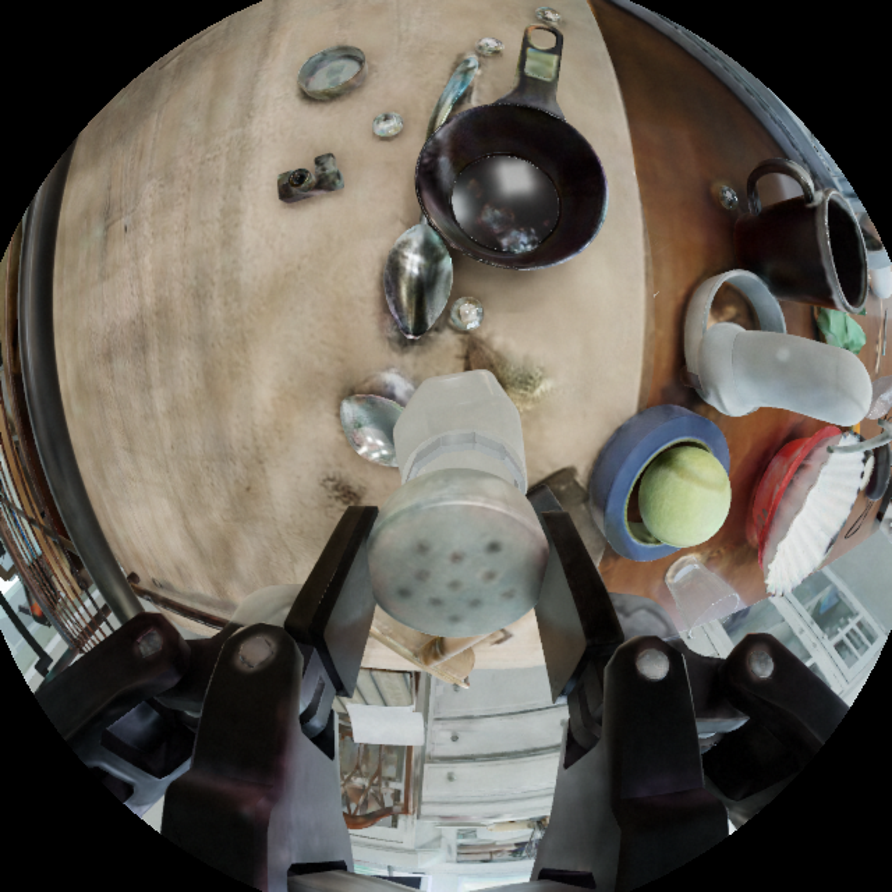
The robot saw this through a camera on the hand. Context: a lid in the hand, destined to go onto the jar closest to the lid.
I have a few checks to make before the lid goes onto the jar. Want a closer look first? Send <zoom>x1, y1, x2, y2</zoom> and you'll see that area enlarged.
<zoom>350, 370, 600, 620</zoom>
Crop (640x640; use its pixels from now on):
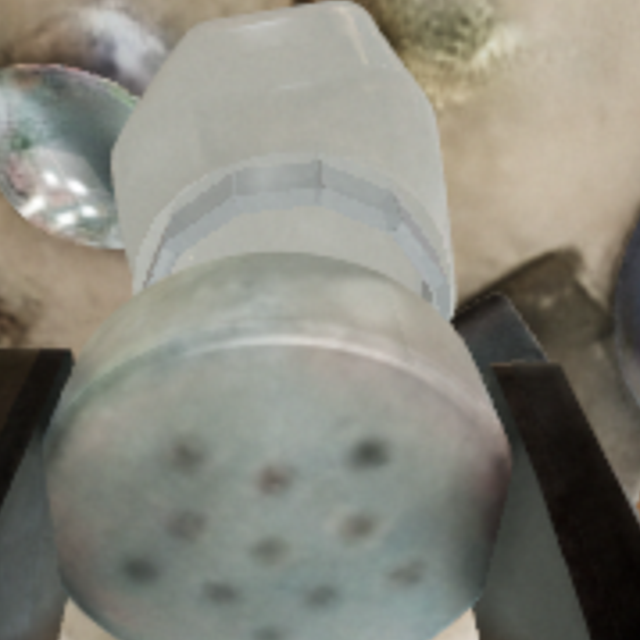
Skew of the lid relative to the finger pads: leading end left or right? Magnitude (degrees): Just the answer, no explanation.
Left, 1°
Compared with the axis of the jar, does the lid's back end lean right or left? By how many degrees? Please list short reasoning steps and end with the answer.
Leading end at [273, 436]
10 mm back along its center line: [272, 500]
If it were straight, that would be at [272, 504]
The difference has a component of 0.5 px right
At about 11.5 px/mm, that's 0.5 / 11.5 = 0.0 mm
Its back end leans asin(0.0 / 10) = 0° that way
Answer: 0°
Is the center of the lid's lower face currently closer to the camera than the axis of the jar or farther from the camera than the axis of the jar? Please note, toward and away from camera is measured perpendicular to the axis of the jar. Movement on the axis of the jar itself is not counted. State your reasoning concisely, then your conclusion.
Leading end at [273, 436], jar at [294, 337]
Gap along the axis ≈ 14.5 mm
Pushed straight on, it lands at [273, 358]
Its miss has a component of 20.6 px farther from the camera
Scale that way ≈ 7.62 px/mm
Offset = 20.6 / 7.62 = 2.7 mm
Answer: Farther
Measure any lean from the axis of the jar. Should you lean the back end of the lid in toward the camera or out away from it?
away
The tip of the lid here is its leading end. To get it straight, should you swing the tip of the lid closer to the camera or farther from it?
closer
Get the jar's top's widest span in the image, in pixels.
315 px
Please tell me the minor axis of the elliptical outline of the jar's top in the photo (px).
270 px
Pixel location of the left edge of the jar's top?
[135, 338]
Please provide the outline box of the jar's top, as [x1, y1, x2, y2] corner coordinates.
[136, 188, 451, 459]
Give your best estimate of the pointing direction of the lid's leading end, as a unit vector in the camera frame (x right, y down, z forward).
[0.03, -0.31, 0.95]
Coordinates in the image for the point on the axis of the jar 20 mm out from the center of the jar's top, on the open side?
[298, 449]
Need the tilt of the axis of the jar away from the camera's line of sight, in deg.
31°
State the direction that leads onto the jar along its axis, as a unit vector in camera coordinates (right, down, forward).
[0.03, -0.36, 0.93]
